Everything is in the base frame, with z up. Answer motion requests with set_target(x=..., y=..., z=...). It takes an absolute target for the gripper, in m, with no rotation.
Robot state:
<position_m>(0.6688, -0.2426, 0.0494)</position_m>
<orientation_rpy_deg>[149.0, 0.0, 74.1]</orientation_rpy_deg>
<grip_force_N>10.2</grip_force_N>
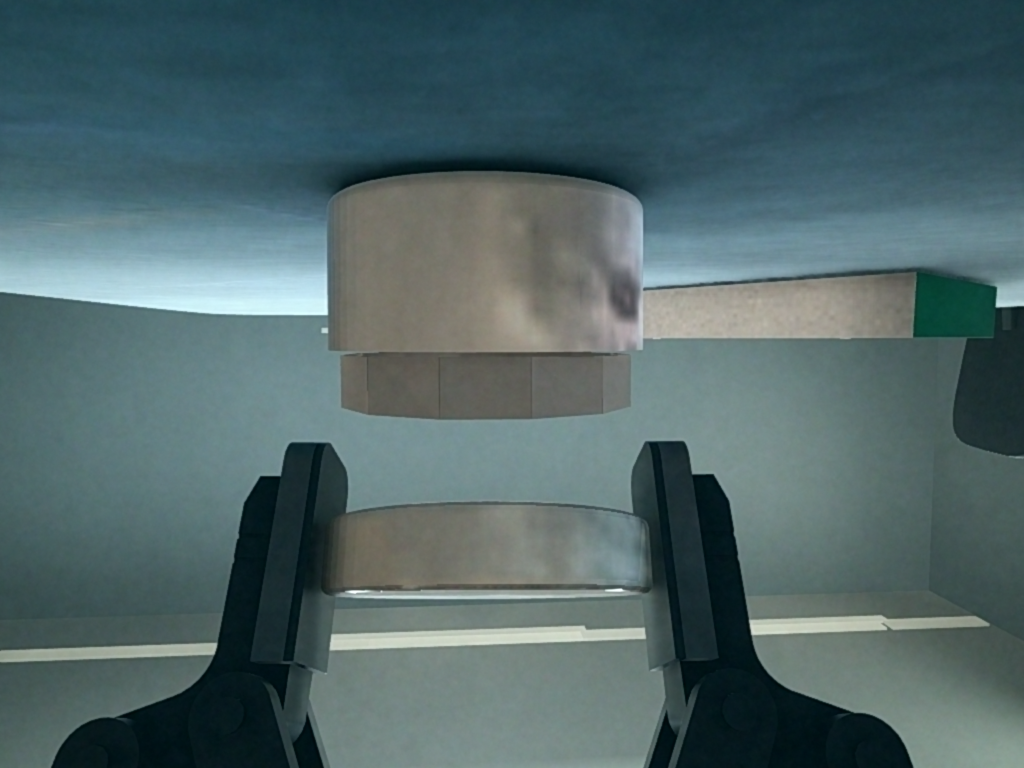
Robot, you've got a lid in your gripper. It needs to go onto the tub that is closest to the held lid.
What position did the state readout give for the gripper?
(0.6688, -0.2426, 0.0494)
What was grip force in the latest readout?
10.2 N
